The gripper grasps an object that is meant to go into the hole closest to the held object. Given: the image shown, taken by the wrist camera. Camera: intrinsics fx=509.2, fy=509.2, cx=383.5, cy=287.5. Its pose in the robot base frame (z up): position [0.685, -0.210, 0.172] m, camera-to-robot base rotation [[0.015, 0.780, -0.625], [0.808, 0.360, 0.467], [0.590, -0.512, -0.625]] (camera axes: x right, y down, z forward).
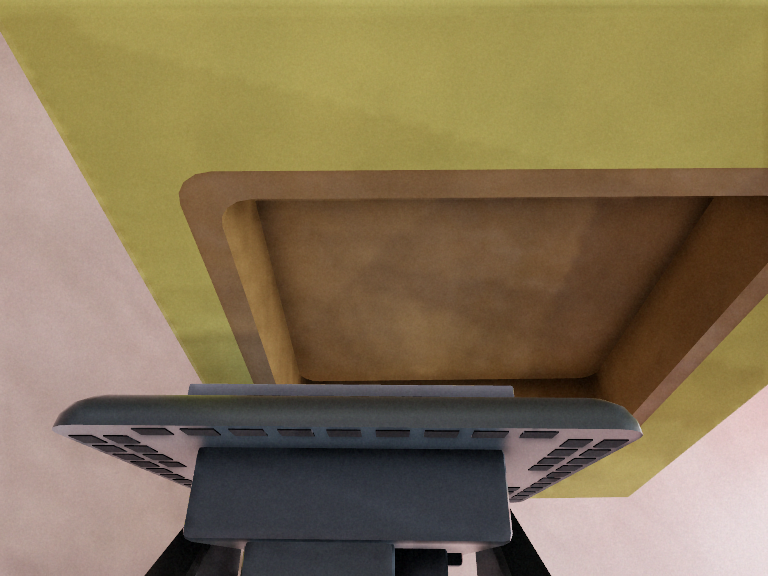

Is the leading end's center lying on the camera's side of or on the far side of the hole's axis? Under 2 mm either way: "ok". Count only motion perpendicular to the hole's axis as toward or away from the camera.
Far side

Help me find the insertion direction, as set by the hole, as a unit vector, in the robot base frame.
[-1.00, 0.00, 0.00]

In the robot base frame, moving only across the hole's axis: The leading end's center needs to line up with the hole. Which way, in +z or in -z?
+z

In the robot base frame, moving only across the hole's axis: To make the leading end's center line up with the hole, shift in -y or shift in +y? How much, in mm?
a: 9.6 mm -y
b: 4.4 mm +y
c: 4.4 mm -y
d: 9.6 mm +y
d

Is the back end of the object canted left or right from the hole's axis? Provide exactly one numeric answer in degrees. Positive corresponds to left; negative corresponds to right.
+2

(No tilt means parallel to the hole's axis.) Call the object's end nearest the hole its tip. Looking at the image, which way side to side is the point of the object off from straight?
Right

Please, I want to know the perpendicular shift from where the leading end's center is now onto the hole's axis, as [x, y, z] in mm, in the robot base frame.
[0.0, 9.6, 26.5]

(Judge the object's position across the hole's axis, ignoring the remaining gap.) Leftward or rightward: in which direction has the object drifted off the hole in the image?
Leftward

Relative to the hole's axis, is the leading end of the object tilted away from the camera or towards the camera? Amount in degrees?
9° towards

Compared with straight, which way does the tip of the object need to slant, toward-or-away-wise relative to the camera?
Away from the camera

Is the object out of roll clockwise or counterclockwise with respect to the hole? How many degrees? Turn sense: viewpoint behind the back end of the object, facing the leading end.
1° counterclockwise

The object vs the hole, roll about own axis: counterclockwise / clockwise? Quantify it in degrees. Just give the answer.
1° counterclockwise

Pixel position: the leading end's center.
[361, 432]

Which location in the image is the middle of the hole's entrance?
[477, 357]

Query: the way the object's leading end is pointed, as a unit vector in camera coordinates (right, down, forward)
[0.01, -0.87, 0.49]

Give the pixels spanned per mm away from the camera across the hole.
2.6

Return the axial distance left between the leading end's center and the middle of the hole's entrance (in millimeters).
8.5

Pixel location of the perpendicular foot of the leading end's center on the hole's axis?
[483, 396]

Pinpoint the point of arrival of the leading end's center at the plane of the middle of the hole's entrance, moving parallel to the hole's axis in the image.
[361, 395]

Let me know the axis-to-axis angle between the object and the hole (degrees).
10
